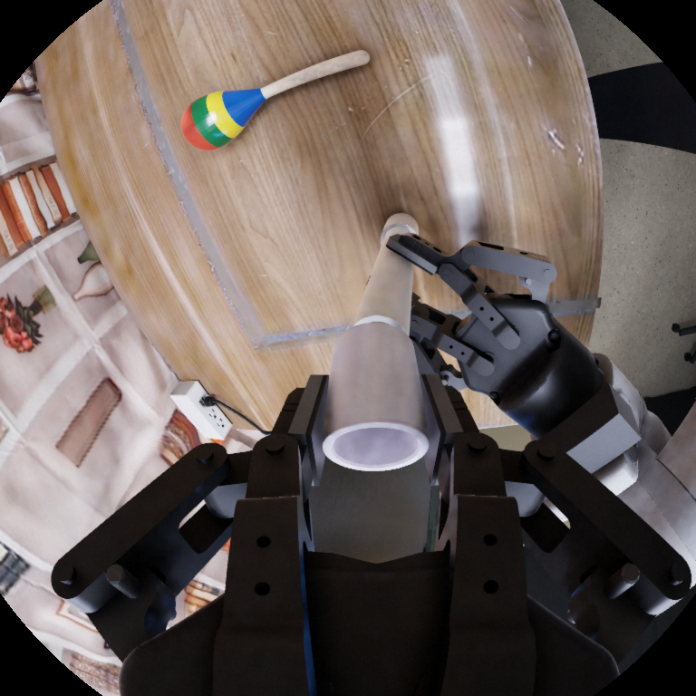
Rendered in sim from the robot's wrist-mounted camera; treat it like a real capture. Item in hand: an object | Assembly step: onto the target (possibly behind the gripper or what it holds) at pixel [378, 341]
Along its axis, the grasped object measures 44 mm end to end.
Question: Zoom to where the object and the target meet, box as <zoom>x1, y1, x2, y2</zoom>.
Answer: <zoom>240, 210, 510, 480</zoom>
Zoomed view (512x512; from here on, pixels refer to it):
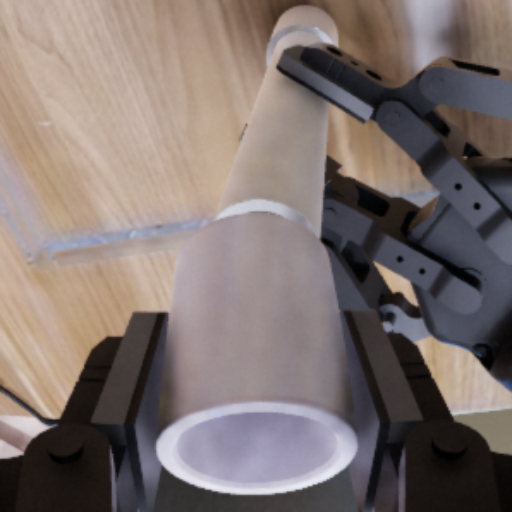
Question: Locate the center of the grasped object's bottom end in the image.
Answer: (252, 273)
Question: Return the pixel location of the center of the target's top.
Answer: (262, 248)
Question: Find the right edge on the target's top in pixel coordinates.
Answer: (317, 260)
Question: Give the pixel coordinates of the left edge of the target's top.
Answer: (207, 235)
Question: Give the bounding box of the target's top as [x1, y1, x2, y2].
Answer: [207, 201, 318, 290]
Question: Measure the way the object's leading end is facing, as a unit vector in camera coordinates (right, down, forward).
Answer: [0.04, -0.68, 0.73]
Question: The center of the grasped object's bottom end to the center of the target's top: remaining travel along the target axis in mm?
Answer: 13 mm
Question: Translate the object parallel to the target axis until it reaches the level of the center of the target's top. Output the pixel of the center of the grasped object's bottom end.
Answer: (260, 238)
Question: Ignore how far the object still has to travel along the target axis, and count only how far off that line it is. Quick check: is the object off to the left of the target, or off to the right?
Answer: It's off to the left.
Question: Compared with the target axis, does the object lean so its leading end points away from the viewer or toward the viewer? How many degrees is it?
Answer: Toward, 2 degrees
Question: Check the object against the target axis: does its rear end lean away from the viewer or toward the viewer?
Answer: Away
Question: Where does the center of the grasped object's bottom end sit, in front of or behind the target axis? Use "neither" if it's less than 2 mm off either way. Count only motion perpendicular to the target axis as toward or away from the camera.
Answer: In front
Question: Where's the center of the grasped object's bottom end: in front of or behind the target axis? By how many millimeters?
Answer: In front, 3 mm
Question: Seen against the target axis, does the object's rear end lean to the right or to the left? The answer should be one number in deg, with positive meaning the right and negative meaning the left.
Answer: 10
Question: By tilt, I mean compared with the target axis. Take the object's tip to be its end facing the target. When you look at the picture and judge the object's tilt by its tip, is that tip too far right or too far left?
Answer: The tip is too far left.
